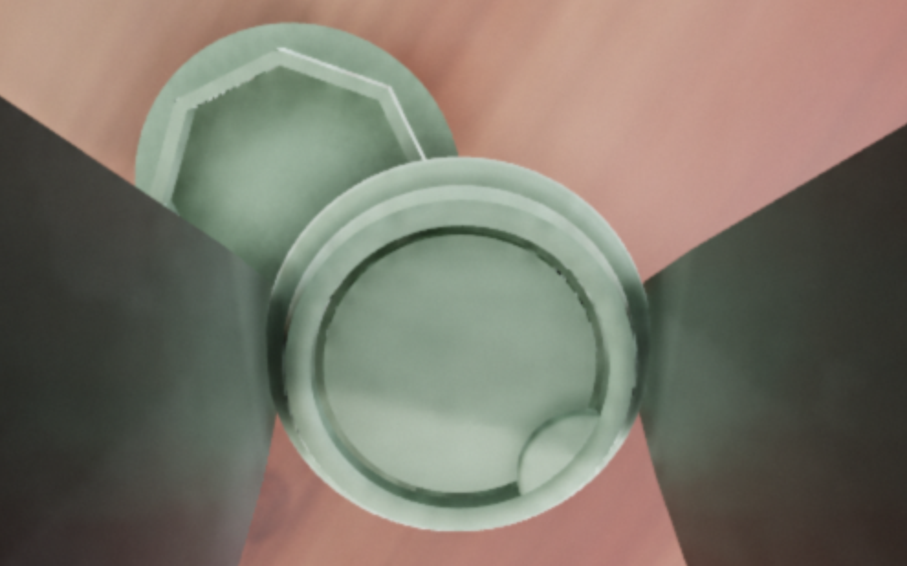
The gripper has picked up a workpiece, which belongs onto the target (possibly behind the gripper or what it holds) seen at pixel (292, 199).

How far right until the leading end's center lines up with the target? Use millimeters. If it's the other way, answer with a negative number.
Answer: -17
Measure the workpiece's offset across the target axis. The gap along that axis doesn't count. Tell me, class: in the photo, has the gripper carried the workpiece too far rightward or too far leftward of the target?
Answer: It has carried it too far rightward.
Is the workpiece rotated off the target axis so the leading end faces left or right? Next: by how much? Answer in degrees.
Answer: 1 deg left
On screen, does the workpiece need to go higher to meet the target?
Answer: Yes
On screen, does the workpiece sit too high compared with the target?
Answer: No
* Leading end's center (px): [458, 347]
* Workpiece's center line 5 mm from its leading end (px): [460, 365]
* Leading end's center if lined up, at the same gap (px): [267, 228]
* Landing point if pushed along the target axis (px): [458, 304]
